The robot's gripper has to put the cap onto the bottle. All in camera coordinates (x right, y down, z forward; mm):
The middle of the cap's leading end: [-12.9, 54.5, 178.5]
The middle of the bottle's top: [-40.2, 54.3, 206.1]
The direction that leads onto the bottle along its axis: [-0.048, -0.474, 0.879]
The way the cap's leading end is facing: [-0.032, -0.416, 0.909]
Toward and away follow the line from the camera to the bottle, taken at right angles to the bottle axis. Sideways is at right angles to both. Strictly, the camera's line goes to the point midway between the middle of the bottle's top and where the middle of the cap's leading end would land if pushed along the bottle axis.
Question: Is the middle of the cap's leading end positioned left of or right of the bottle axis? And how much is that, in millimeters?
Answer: Right, 24.0 mm
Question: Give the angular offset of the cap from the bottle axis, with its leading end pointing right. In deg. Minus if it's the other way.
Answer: 1
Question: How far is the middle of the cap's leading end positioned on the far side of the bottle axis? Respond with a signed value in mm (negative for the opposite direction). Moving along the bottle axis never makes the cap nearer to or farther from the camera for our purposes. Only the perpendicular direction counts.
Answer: -16.5
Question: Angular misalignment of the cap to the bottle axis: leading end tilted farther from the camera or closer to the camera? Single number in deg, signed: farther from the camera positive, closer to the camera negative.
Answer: 4
